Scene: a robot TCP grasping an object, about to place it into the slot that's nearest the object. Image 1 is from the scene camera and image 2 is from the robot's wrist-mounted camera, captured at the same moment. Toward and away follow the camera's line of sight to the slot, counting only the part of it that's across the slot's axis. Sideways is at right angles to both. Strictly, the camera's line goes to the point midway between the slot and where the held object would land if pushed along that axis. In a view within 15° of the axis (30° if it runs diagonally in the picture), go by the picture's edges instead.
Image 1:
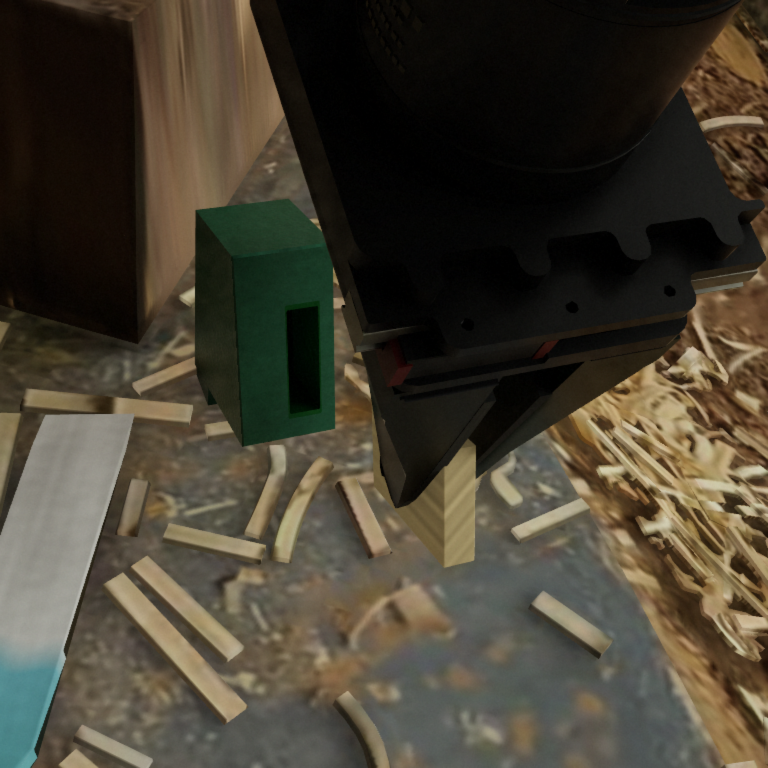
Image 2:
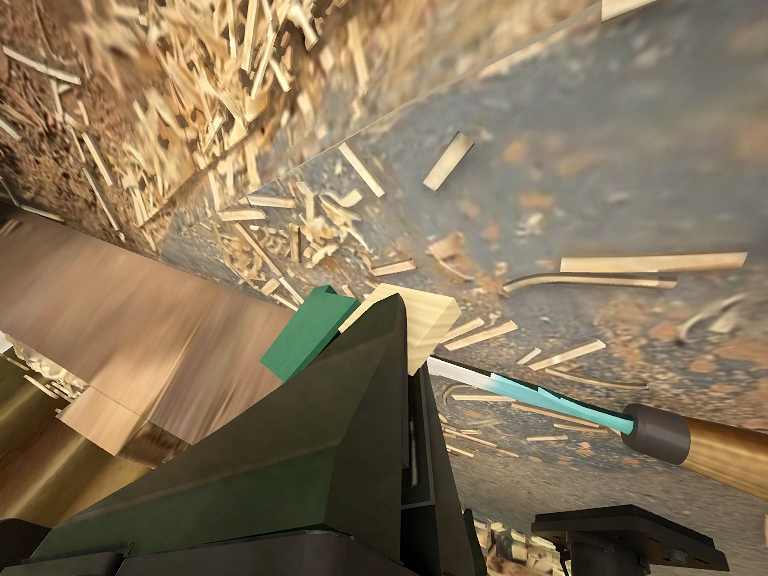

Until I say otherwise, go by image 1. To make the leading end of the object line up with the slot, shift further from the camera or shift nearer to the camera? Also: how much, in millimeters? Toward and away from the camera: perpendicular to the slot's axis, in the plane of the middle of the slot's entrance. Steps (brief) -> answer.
Image 1: leading end at (386, 431), slot at (303, 361)
Image 2: leading end at (365, 310), slot at (339, 340)
Let g be the gap along the axis, d the offset away from image 1's camera, and s the offset to the right in image 1
s ≈ 5.5 mm
In image 1 it looks 27.5 mm out along the axis: 0.53 g + 0.85 d - 0.01 s = 27.5
In image 2 it looks 5.5 mm out along the axis: 0.57 g - 0.17 d - 0.81 s = 5.5
Solving: g = 22.9 mm, d = 18.2 mm
Final answer: 18.2 mm nearer
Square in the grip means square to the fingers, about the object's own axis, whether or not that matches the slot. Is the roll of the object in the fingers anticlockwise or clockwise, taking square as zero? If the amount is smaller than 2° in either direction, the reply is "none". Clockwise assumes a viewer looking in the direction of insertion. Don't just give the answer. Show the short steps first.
Across its leading end, its midline runs from (371, 434) to (400, 429)
Square in the fingers, that would run from (371, 434) to (400, 429)
So it's rolled about 0°
Final answer: none
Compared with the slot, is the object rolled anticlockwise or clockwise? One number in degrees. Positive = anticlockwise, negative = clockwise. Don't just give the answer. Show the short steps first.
Across its leading end, its midline runs from (371, 434) to (400, 429)
Matched to the slot, that would run from (371, 434) to (400, 429)
So it's rolled about 0°
Final answer: 0
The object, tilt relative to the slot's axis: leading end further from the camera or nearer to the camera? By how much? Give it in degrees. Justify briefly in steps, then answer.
If it were straight, the object would be seen about 37° from end-on
It's seen about 33° from end-on
Its tail end leans 37 - 33 = 4° nearer to the camera, so its leading end points further from the camera
Final answer: 4° further
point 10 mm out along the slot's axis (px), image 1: (316, 377)
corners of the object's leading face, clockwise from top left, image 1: (370, 381), (399, 376), (401, 480), (373, 486)
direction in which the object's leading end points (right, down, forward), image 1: [-0.38, -0.36, 0.86]
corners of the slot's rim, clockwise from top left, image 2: (353, 313), (361, 324), (325, 369), (314, 359)
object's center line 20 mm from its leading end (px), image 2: (391, 320)
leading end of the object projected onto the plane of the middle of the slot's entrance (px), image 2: (338, 304)
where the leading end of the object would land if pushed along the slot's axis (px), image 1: (354, 393)
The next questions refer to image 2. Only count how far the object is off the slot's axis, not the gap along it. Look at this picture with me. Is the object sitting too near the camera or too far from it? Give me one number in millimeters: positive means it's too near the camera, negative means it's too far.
+7.4 mm
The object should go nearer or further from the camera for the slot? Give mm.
Further, 7.4 mm.
